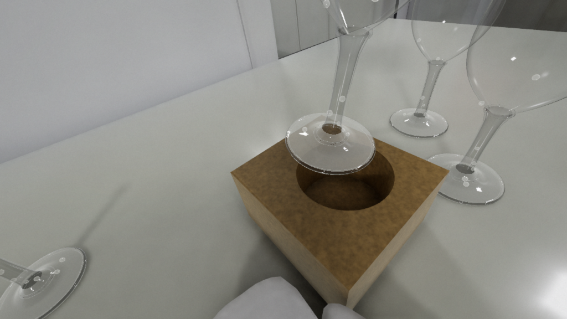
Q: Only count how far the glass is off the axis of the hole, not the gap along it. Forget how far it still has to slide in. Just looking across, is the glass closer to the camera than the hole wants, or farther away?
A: farther away

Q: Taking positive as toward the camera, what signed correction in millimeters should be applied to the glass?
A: +14.6 mm

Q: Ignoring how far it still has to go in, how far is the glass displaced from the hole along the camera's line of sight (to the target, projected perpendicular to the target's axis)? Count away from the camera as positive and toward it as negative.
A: +14.6 mm

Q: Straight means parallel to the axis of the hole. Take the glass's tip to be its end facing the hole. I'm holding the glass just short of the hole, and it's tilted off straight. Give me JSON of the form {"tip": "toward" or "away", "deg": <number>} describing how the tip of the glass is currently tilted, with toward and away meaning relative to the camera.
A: {"tip": "away", "deg": 3}

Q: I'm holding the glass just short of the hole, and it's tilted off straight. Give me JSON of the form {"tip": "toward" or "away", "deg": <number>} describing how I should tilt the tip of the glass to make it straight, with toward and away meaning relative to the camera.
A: {"tip": "toward", "deg": 3}

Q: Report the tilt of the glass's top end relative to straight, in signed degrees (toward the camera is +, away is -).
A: +3°

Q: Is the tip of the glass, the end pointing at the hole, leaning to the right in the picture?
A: No

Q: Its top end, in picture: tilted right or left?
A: right

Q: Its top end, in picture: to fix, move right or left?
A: left

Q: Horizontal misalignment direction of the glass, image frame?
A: left
